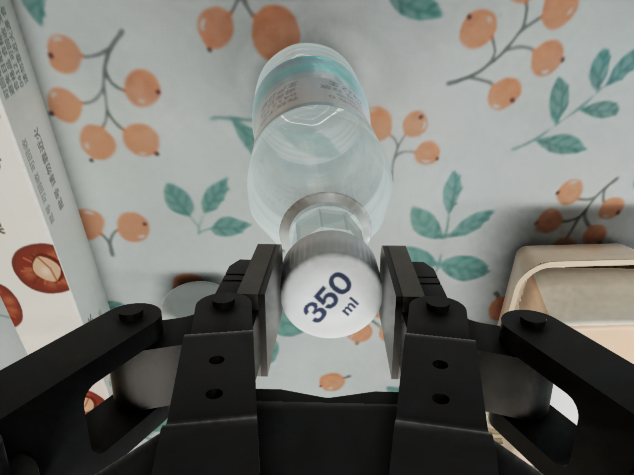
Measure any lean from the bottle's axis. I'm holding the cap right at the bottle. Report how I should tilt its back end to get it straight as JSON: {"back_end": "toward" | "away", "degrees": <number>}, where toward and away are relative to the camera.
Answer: {"back_end": "away", "degrees": 7}
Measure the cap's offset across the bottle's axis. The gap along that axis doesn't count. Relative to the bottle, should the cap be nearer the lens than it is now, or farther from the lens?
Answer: Farther
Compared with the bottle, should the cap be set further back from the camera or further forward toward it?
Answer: Further back
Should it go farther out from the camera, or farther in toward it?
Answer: Farther out from the camera, 2.6 mm.
